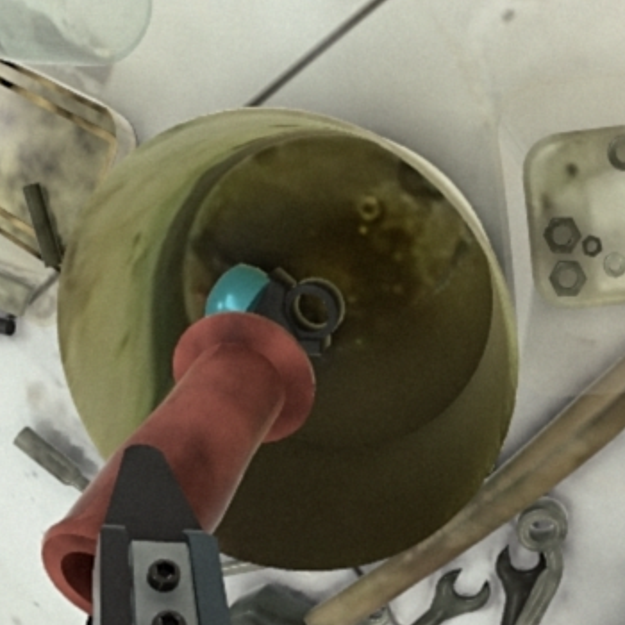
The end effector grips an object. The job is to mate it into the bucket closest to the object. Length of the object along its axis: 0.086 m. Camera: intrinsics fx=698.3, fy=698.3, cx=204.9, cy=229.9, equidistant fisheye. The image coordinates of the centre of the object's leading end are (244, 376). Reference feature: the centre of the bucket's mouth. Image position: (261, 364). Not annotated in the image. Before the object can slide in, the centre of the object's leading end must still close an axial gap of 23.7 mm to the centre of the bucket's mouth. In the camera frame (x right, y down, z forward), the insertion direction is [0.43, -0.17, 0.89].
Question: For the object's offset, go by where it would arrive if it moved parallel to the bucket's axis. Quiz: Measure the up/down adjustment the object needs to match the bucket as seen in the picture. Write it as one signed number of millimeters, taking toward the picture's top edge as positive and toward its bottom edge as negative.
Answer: -5 mm
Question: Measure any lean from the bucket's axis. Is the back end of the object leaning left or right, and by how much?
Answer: Right, 3°
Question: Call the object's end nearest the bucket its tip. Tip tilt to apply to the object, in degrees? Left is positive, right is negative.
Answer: -3°
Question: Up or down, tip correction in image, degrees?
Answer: Down 8°
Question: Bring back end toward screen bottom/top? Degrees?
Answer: Toward screen top, 8°
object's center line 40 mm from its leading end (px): (189, 455)
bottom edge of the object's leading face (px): (247, 435)
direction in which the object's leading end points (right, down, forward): [0.38, -0.32, 0.87]
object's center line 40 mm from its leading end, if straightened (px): (181, 433)
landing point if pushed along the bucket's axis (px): (273, 350)
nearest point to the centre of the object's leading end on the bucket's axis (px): (232, 391)
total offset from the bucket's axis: 7 mm
